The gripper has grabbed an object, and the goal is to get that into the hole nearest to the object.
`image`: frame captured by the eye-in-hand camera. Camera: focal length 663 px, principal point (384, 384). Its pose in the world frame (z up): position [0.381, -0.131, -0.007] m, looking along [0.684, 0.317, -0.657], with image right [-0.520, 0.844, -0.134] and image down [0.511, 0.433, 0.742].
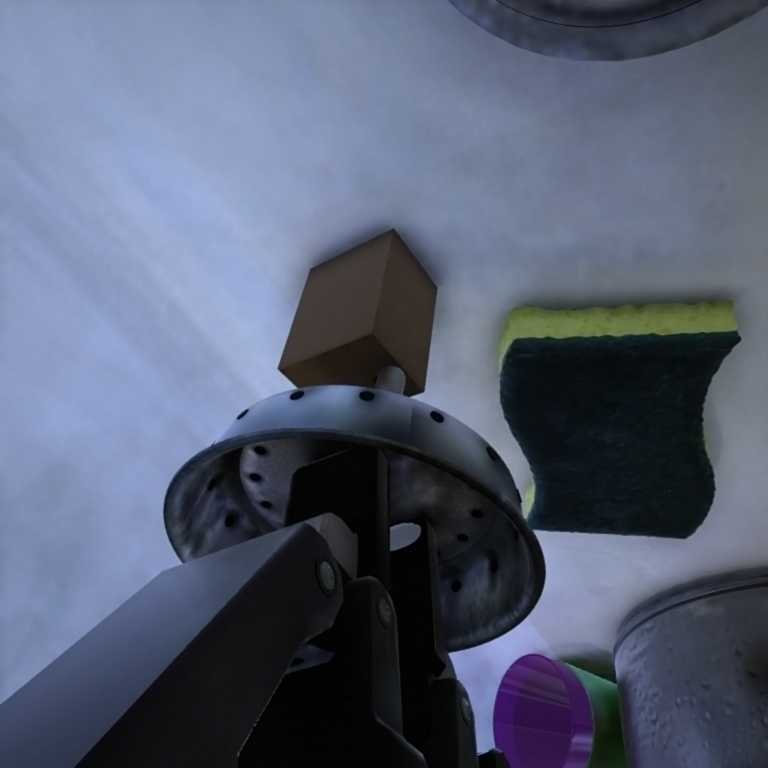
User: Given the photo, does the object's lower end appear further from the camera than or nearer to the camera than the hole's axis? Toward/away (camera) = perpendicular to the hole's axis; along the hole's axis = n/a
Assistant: nearer

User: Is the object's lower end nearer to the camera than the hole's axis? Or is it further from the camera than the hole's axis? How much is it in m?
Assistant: 0.008 m nearer

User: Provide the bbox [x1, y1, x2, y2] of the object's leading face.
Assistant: [378, 364, 406, 384]

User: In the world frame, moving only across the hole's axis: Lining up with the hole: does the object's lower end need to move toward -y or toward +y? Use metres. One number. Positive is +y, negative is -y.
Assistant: 0.003

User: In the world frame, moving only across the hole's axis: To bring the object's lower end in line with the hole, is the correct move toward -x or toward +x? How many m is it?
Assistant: 0.008 m +x

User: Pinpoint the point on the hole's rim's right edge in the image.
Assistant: (401, 387)

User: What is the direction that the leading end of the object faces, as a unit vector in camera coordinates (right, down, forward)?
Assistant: [0.16, -0.67, 0.73]

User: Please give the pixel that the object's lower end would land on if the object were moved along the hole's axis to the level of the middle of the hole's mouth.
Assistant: (393, 366)

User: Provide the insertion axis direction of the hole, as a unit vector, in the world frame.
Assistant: [0.00, 0.00, -1.00]

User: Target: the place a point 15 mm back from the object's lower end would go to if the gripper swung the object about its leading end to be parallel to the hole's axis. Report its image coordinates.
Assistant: (385, 415)

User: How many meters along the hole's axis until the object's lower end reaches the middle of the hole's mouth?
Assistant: 0.003 m

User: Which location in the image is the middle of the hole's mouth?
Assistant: (386, 384)

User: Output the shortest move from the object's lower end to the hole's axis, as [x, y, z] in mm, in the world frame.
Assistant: [8.1, 2.6, 0.0]

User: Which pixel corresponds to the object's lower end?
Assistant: (392, 374)

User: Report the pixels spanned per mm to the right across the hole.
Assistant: 3.4

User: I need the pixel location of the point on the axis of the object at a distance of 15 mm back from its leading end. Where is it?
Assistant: (383, 411)

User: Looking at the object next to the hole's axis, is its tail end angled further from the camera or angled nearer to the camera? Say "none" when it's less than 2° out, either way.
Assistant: nearer

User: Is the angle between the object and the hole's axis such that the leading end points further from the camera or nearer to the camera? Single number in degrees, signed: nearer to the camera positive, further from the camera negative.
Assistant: -6
